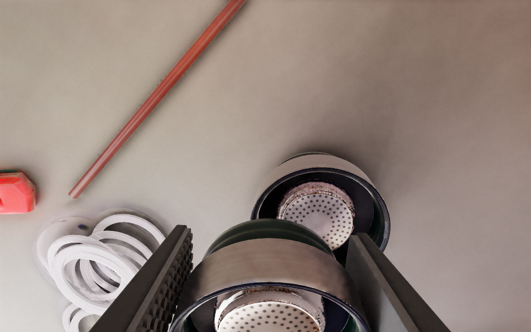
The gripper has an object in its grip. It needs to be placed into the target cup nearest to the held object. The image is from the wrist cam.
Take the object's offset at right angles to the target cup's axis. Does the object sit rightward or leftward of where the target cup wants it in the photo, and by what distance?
Leftward, 23.8 mm
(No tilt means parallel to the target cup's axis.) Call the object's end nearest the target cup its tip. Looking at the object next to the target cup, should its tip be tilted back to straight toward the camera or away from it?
Its tip should be tilted back away from the camera.
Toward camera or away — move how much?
9.3 mm toward the camera.
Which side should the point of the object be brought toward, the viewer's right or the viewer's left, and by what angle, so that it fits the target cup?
The viewer's right, 3°
